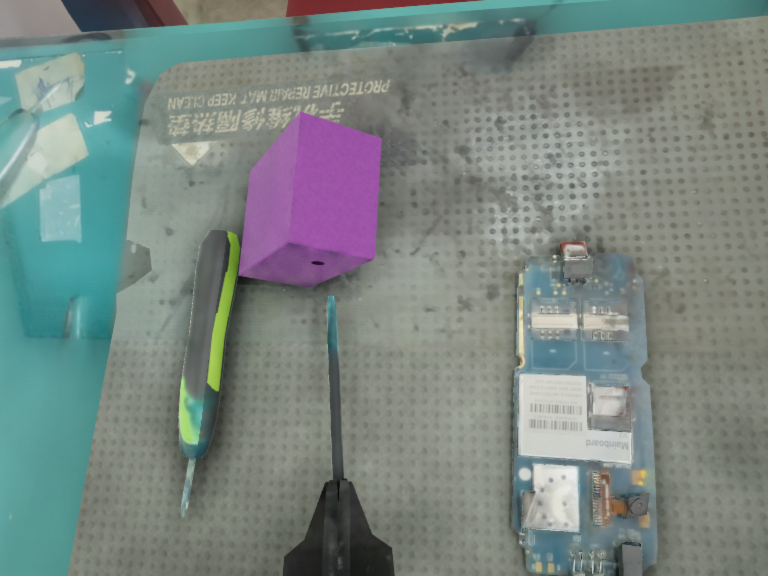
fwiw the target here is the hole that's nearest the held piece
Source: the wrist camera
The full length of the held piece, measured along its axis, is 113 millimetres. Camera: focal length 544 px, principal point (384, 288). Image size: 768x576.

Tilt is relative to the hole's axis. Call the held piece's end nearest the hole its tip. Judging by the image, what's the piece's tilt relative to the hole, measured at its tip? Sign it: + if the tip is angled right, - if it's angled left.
-6°
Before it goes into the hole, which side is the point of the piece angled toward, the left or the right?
It's angled toward the left.
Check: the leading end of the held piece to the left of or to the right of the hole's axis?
right
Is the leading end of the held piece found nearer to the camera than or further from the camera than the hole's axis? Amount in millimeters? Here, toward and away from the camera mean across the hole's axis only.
further, 5 mm
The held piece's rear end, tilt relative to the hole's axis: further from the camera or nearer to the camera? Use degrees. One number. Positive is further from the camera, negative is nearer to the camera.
-6
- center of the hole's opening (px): (317, 263)
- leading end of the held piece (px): (331, 296)
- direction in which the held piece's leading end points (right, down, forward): [-0.07, -0.95, 0.32]
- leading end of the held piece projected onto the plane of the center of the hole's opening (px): (333, 267)
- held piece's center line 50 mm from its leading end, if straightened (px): (320, 441)
